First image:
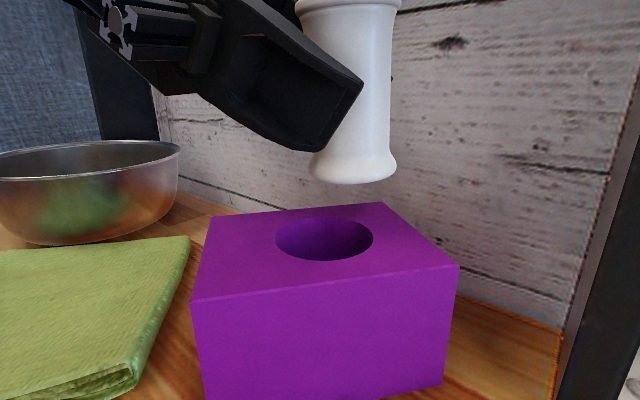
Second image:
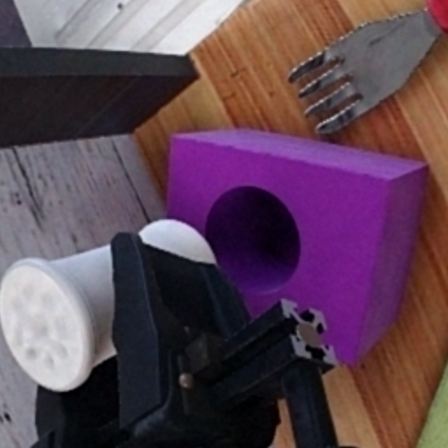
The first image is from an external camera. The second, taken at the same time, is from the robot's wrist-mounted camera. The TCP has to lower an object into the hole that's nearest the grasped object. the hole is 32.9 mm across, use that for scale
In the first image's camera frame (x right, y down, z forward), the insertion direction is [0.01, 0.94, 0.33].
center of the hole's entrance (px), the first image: [323, 235]
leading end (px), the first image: [351, 170]
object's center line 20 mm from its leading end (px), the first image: [349, 111]
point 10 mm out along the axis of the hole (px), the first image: [323, 207]
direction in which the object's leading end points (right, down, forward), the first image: [0.06, 0.93, 0.37]
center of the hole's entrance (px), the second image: [250, 241]
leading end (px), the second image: [175, 271]
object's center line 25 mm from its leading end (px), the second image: [116, 296]
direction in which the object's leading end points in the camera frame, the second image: [0.59, -0.20, 0.78]
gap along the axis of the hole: 19.6 mm
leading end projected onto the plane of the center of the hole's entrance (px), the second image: [215, 255]
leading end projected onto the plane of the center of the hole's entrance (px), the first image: [350, 223]
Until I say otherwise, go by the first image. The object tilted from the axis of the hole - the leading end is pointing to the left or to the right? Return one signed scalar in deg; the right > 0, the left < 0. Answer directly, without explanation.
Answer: 3
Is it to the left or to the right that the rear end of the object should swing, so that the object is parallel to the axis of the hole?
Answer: right
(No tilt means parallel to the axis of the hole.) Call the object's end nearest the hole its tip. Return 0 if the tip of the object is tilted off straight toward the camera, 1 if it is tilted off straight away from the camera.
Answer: 1
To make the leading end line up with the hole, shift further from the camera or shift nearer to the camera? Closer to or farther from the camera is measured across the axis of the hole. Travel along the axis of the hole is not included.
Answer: nearer
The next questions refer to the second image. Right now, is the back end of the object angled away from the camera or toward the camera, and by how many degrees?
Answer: Toward the camera, 4 degrees
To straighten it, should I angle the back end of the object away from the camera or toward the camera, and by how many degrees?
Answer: Away from the camera, 4 degrees
